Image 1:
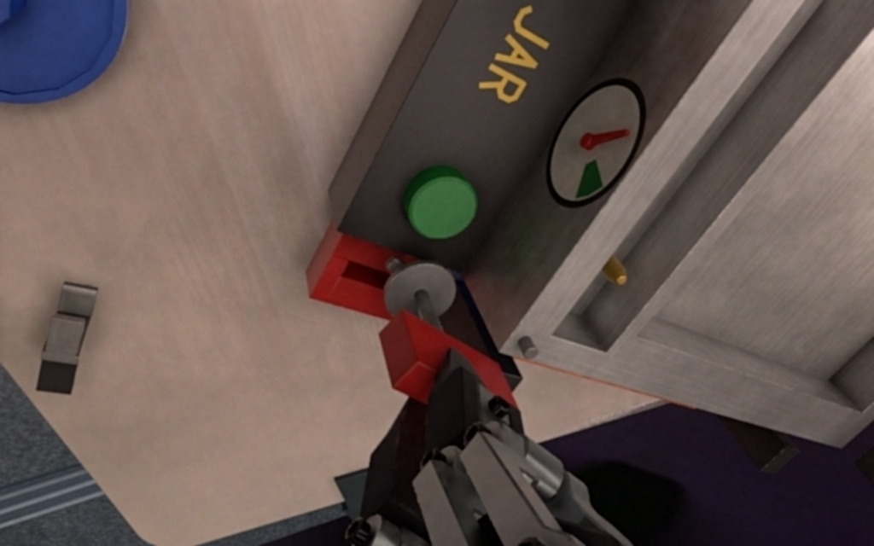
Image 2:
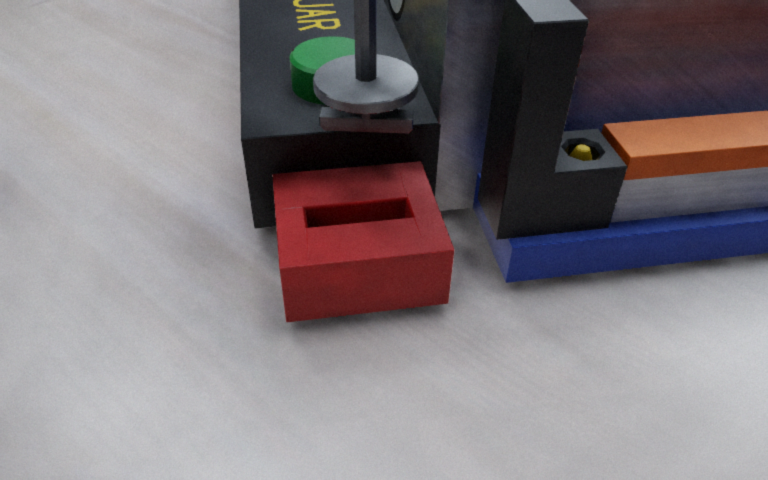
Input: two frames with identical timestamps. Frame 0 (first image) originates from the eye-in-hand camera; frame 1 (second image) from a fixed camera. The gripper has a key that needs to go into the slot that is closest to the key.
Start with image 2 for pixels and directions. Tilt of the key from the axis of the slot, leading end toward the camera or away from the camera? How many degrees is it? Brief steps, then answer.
Leading end at (366, 129)
30 mm back along its center line: (365, 17)
If it were straight, that would be at (366, 17)
The difference has a component of 0.0 px away from the camera
At about 1.74 px/mm, that's 0.0 / 1.74 = 0.0 mm
Its back end leans asin(0.0 / 30) = 0° that way
Answer: 0°
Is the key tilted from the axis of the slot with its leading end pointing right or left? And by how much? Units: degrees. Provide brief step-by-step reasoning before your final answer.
Leading end at (366, 129)
30 mm back along its center line: (365, 17)
If it were straight, that would be at (366, 17)
The difference has a component of 1.1 px left
At about 4.34 px/mm, that's 1.1 / 4.34 = 0.3 mm
Its back end leans asin(0.3 / 30) = 1° that way, so its leading end points right
Answer: Right, 1°
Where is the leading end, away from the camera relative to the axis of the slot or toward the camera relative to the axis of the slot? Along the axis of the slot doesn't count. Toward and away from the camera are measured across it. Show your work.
Image 2: leading end at (366, 129), slot at (358, 211)
Image 1: leading end at (412, 271), slot at (376, 278)
Let g be the gap along the axis, d the offset away from image 2's camera, and s the offset to the right in image 2
s ≈ 2.4 mm
In image 2 it looks 21.4 mm out along the axis: 0.78 g + 0.63 d - 0.01 s = 21.4
In image 1 it looks 1.3 mm out along the axis: 0.6 g - 0.54 d + 0.59 s = 1.3
Solving: g = 14.4 mm, d = 16.2 mm
Answer: Away
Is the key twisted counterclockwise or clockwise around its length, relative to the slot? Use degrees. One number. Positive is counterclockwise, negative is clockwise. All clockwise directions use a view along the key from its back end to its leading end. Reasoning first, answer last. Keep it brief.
Across its leading end, its midline runs from (322, 128) to (411, 131)
Matched to the slot, that would run from (321, 133) to (411, 125)
So it's rolled about 13° clockwise
Answer: -13
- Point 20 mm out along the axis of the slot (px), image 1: (385, 308)
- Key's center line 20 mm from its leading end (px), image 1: (424, 303)
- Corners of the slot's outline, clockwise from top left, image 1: (349, 260), (409, 280), (400, 294), (341, 276)
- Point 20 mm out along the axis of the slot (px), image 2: (357, 145)
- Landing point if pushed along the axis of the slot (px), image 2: (366, 175)
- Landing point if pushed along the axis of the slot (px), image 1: (404, 250)
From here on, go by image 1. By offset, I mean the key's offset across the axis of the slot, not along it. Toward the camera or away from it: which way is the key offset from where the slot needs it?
Toward
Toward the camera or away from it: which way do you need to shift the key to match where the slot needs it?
Away
